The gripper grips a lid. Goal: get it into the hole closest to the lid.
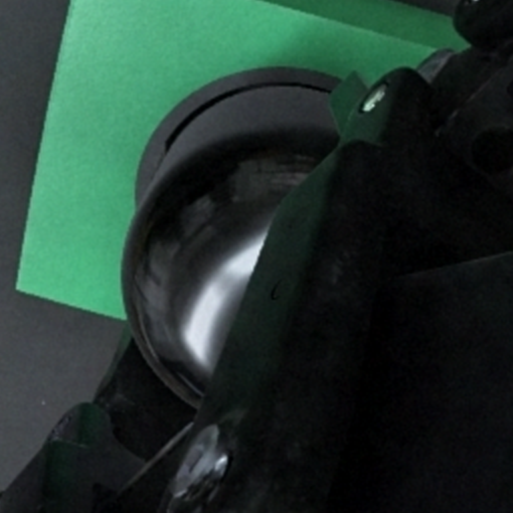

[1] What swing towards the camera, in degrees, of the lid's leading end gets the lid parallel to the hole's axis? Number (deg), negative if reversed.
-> 10

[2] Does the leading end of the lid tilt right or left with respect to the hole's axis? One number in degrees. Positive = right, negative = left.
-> 1

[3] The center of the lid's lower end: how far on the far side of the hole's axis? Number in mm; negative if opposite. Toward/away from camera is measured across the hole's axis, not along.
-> 0
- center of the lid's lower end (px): [283, 215]
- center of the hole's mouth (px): [278, 203]
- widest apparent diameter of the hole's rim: 256 px
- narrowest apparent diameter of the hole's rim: 226 px
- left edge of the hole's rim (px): [150, 210]
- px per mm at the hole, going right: 4.8
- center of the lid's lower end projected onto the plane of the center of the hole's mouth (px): [282, 203]
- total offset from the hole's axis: 1 mm
